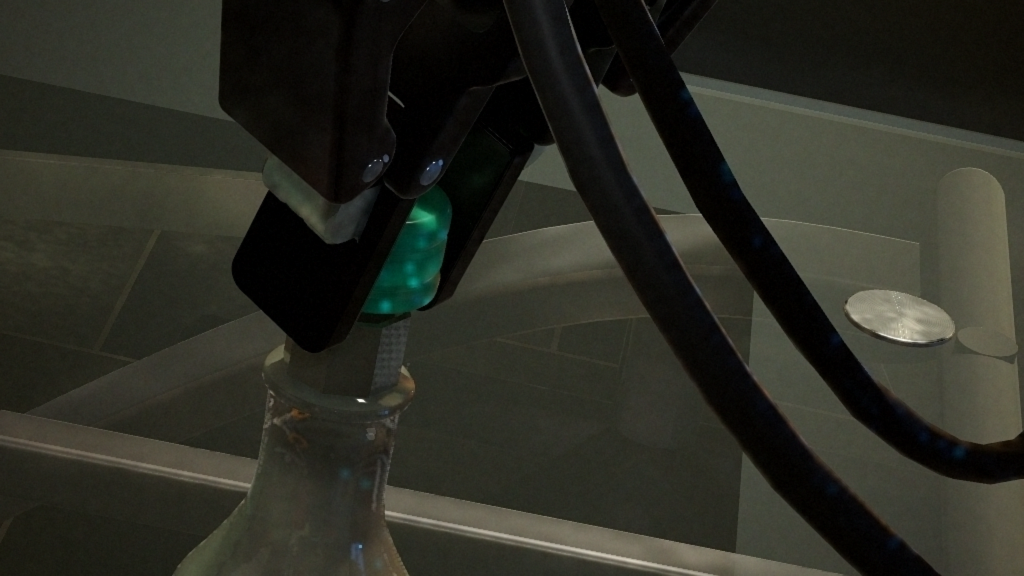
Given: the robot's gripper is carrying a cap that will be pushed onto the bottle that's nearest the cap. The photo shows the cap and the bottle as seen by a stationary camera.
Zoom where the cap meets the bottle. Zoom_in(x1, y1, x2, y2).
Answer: zoom_in(240, 160, 490, 410)
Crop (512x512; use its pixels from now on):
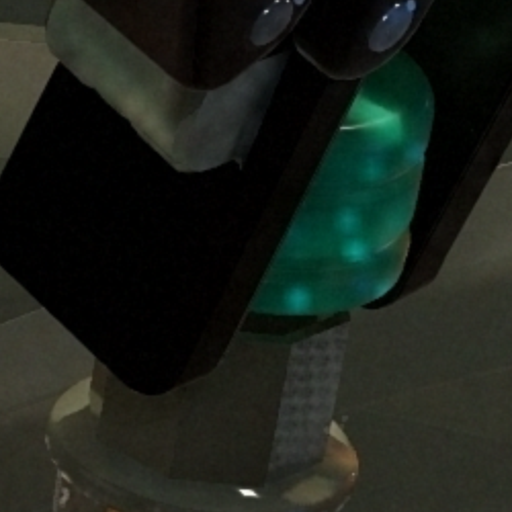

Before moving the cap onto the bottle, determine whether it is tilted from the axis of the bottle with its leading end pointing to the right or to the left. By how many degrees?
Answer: 1° left

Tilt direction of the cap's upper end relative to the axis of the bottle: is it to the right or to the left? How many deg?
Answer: 1° right

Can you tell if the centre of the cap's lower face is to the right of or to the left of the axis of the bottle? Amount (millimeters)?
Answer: 0.8 mm right

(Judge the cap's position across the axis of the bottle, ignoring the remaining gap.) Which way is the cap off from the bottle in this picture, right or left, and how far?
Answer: Right, 0.8 mm

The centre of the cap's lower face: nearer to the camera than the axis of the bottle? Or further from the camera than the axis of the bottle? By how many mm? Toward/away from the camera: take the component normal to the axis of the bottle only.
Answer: 3.3 mm nearer

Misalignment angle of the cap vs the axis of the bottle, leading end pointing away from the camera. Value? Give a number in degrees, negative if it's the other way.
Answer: 1

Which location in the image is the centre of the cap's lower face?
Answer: (248, 243)

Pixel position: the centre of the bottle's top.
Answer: (231, 286)

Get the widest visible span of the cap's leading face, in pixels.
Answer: 311

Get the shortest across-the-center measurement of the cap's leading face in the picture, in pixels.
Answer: 137

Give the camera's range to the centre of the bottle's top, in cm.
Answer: 65.1 cm

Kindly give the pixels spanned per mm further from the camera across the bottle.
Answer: 5.2

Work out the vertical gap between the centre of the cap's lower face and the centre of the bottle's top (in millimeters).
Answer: 5.7

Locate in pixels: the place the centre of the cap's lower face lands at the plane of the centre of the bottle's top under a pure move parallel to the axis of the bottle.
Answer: (237, 304)
